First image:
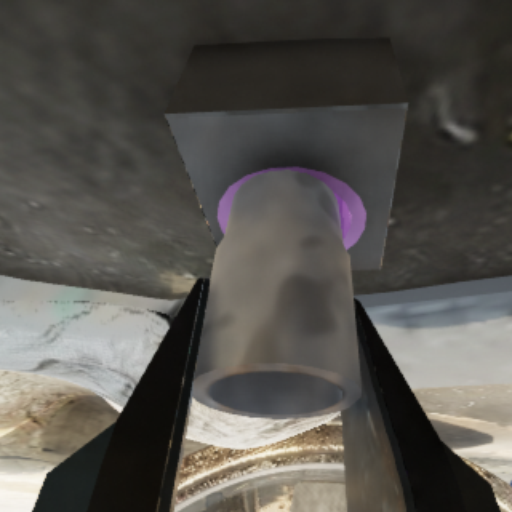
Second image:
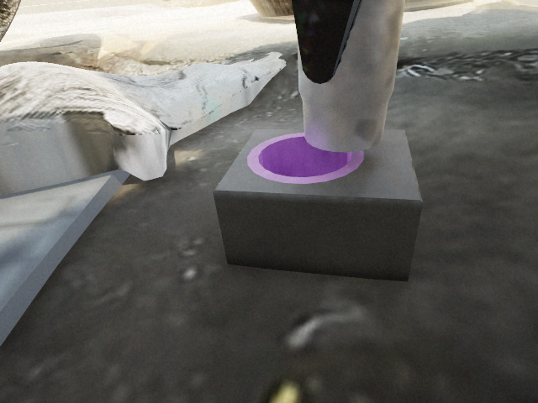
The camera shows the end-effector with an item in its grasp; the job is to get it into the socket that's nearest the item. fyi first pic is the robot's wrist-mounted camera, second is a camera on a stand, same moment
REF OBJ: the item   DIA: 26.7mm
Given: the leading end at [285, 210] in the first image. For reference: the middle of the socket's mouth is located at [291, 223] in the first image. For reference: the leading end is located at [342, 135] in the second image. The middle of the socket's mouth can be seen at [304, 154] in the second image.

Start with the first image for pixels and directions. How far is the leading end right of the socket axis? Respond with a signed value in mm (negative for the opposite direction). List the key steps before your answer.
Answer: Leading end at [285, 210], socket at [291, 223]
Gap along the axis ≈ 6.8 mm
Pushed straight in, it lands at [286, 189]
Its miss has a component of 6.8 px left
Scale that way ≈ 4.0 px/mm
Offset = 6.8 / 4.0 = 1.7 mm
Answer: -1.7
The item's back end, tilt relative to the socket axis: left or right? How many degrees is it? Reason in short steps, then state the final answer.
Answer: Leading end at [285, 210]
30 mm back along its center line: [279, 335]
If it were straight, that would be at [277, 336]
The difference has a component of 1.6 px right
At about 5.72 px/mm, that's 1.6 / 5.72 = 0.3 mm
Its back end leans asin(0.3 / 30) = 1° that way, so its leading end points left
Answer: right, 1 deg
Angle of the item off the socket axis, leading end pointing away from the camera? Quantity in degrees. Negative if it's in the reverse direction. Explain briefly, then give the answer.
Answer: If it were straight, the item would be seen about 48° from end-on
It's seen about 47° from end-on
Its back end leans 48 - 47 = 1° toward the camera, so its leading end points away from the camera
Answer: +1
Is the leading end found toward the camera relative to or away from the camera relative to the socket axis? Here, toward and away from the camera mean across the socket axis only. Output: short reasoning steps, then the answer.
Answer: The first image: leading end at [285, 210], socket at [291, 223]
The second image: leading end at [342, 135], socket at [304, 154]
Let g be the gap along the axis, d the offset away from the first image's camera, and s the offset to the right in the first image
s ≈ -1.7 mm
In the first image it looks -2.8 mm out along the axis: 0.76 g + 0.65 d + 0.01 s = -2.8
In the second image it looks 12.3 mm across the axis (right is positive): -0.96 d - 0.28 s = 12.3
Solving: g = 6.9 mm, d = -12.3 mm
Answer: toward
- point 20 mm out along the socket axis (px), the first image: [288, 289]
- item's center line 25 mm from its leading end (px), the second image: [346, 51]
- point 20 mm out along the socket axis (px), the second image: [302, 94]
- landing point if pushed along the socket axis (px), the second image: [342, 155]
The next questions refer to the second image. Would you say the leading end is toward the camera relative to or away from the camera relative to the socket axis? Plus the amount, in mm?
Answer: toward, 1.1 mm
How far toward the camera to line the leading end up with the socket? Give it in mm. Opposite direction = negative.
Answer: -1.1
